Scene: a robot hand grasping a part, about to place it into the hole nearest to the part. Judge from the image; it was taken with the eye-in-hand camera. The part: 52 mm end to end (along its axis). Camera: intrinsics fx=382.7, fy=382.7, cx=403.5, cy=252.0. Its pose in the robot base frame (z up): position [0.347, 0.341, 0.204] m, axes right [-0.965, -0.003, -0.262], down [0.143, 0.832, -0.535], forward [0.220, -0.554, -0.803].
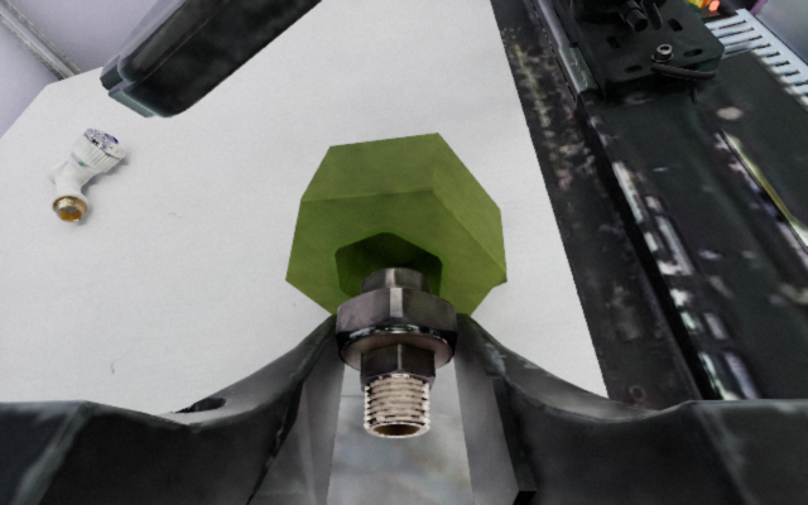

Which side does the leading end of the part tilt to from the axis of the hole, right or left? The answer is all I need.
Left
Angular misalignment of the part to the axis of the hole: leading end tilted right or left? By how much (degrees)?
Left, 9.0°
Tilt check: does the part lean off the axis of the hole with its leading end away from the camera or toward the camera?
Toward
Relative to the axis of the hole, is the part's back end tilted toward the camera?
No
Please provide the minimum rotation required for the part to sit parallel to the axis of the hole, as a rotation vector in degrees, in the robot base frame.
[11, 1, -5]
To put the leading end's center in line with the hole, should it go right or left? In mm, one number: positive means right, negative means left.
-3.7
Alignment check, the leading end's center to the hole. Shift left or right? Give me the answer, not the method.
Left
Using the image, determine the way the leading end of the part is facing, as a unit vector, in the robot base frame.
[0.04, -1.00, -0.07]
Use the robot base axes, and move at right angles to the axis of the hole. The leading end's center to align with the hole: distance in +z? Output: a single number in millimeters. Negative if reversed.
0.4
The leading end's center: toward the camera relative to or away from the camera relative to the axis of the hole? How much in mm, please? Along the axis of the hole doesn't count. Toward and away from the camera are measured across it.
Toward, 1.0 mm
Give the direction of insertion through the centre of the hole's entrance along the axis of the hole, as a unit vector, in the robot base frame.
[-0.05, -0.97, -0.26]
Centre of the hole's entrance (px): (388, 276)
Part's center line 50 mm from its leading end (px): (397, 425)
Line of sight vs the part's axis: 56.7°
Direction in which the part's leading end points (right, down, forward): [-0.01, -0.79, 0.62]
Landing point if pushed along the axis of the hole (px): (398, 276)
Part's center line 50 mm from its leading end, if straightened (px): (373, 414)
